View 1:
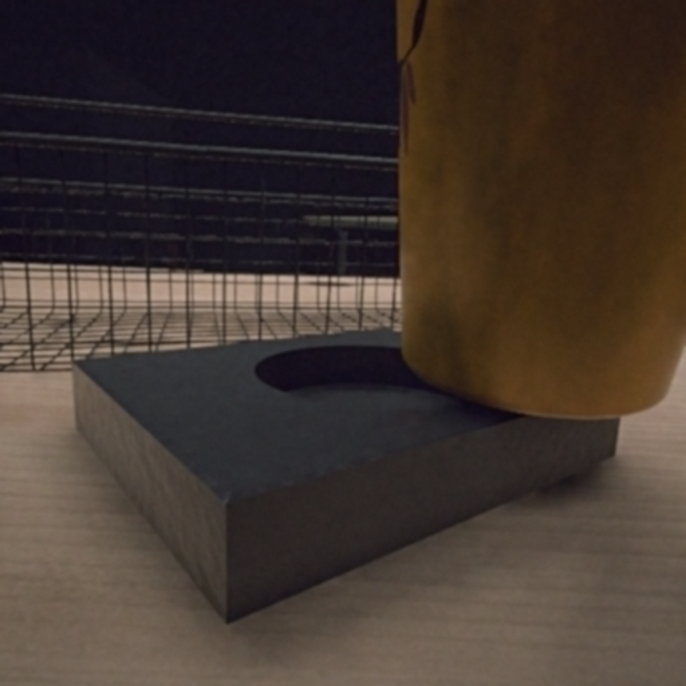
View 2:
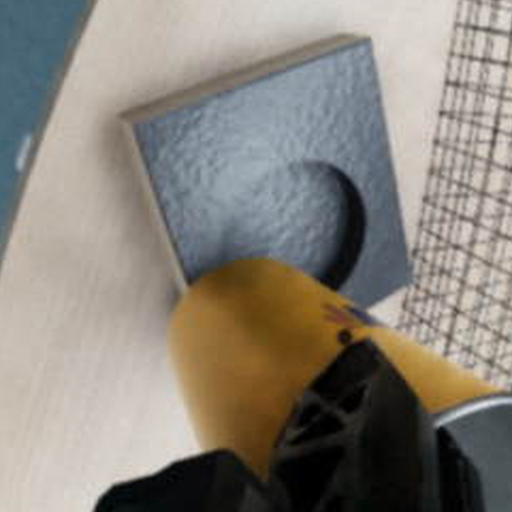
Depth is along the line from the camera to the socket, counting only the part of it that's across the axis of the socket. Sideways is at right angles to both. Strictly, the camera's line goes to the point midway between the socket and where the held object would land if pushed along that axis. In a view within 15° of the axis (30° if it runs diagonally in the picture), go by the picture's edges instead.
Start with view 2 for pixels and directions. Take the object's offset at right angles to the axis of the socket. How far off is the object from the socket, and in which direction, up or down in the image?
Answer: 36.6 mm down
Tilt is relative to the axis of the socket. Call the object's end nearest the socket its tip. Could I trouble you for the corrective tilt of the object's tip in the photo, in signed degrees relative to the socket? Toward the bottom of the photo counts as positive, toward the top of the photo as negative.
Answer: +3°
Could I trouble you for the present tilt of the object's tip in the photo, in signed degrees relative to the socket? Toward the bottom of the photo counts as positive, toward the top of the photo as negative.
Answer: -3°
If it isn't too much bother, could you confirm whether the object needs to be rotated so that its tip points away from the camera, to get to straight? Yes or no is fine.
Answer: No
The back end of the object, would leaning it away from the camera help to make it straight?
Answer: Yes
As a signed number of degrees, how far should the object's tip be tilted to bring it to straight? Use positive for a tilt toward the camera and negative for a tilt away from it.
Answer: +4°
